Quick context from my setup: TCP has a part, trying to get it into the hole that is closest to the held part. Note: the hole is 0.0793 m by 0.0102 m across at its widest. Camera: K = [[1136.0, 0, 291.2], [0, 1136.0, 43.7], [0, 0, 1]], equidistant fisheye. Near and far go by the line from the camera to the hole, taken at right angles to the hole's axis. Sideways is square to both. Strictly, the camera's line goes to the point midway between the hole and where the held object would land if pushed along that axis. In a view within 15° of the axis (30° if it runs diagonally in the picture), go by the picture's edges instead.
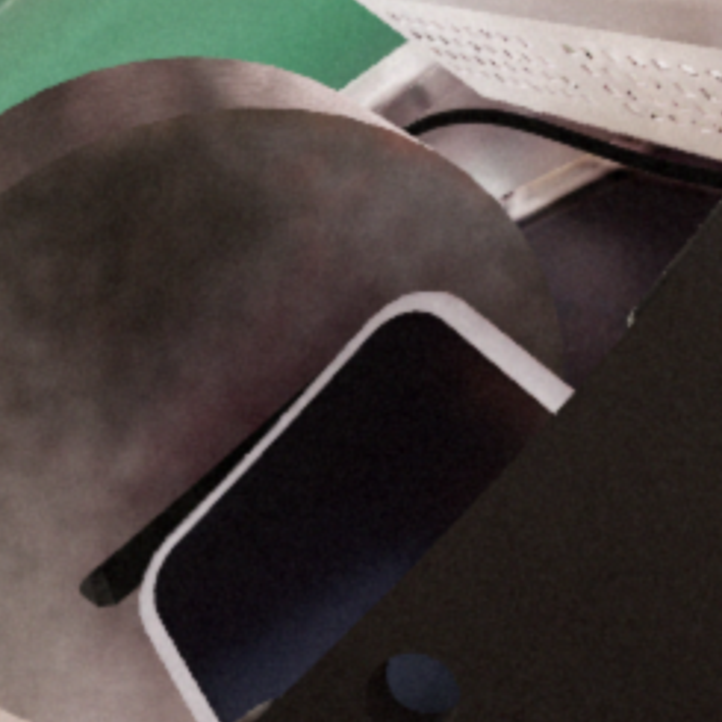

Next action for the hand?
Tilt the part's rear end 4° to the left and 9° toward the viewer, pivoting on its leading end. Roll it 6° clockwise, as seen from its rear end. Move the part 10.3 mm to the left and 15.8 mm away from the viewer. Then guide it straight in.
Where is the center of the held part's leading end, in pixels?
(277, 439)
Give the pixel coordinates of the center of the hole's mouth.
(235, 476)
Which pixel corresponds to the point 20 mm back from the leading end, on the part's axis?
(332, 507)
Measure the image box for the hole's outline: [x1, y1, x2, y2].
[81, 332, 392, 606]
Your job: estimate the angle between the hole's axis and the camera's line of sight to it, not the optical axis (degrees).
37
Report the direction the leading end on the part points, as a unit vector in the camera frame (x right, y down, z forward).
[-0.45, -0.29, 0.84]
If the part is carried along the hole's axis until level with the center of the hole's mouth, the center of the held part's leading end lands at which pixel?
(247, 392)
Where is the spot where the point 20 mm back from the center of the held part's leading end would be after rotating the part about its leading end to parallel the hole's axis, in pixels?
(317, 499)
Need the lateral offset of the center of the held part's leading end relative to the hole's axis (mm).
18.8
